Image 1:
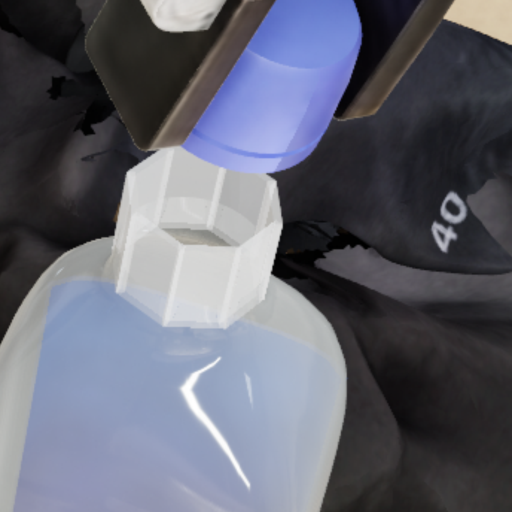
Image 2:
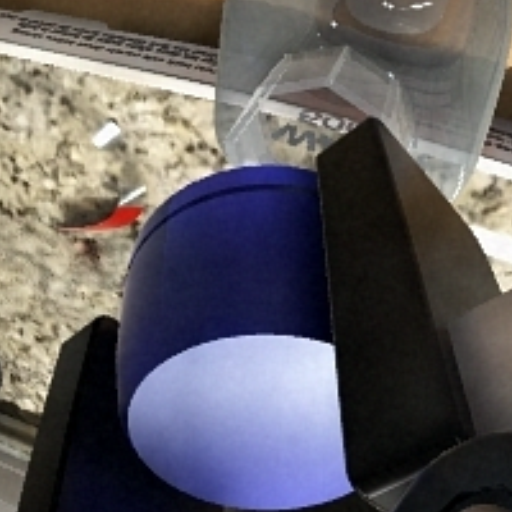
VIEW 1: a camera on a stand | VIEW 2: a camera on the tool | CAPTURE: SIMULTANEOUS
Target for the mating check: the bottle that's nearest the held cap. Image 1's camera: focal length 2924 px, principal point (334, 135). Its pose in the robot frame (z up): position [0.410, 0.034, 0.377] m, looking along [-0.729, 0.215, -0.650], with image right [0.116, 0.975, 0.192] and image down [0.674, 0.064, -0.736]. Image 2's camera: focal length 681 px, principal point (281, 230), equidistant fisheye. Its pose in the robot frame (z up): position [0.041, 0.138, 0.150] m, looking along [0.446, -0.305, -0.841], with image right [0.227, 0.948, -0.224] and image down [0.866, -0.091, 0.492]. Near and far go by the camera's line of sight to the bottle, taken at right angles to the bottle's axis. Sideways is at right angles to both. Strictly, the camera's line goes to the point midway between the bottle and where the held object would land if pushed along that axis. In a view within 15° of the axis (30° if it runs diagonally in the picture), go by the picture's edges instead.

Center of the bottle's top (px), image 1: (205, 198)
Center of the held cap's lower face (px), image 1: (226, 94)
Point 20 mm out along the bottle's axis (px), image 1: (226, 104)
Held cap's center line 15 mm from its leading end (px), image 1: (264, 31)
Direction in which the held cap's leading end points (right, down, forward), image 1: [-0.40, 0.62, 0.68]
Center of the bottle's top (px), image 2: (312, 163)
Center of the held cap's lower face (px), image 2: (268, 284)
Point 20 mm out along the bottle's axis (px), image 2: (280, 234)
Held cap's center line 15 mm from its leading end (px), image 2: (266, 383)
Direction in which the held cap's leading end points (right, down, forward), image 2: [-0.01, -0.57, 0.82]
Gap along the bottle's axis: 25.1 mm
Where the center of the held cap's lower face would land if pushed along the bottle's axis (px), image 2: (310, 186)
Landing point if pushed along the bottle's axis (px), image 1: (200, 213)
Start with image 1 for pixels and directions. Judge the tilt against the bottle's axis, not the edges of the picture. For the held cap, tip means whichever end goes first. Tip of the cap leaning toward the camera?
No
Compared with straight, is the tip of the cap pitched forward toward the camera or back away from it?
The tip is pitched back away from the camera.
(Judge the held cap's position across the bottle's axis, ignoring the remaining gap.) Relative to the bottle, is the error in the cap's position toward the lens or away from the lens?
Toward the lens
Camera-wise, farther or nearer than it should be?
Nearer
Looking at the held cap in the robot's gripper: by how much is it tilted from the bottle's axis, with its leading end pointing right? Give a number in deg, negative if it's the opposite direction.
-13
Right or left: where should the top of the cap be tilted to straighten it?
left
